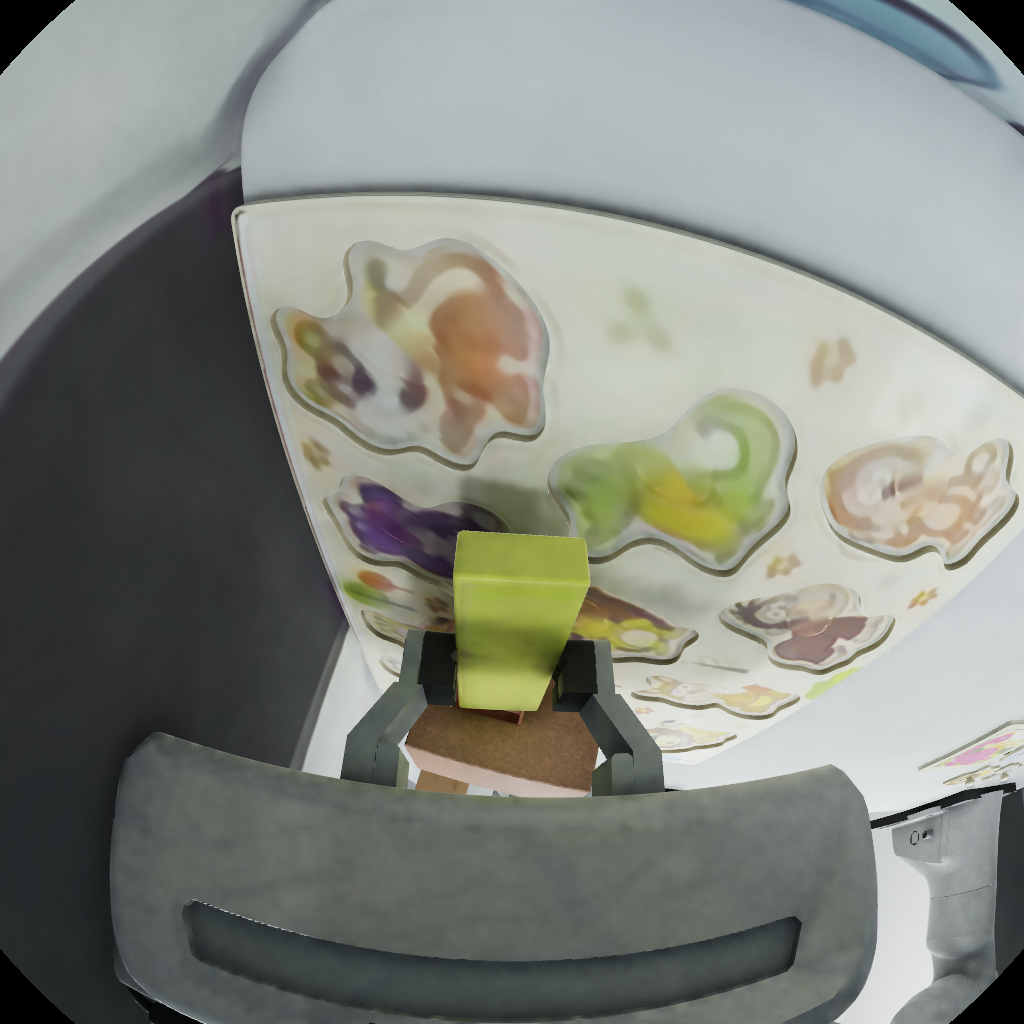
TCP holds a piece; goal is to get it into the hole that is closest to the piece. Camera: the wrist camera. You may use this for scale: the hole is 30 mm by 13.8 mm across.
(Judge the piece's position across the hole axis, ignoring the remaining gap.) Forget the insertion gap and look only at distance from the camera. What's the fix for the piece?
Move it toward the camera.
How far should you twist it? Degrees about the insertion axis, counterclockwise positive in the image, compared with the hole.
-13
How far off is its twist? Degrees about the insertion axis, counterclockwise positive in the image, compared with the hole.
+13
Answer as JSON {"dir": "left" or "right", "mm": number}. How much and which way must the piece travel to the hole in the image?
{"dir": "left", "mm": 4}
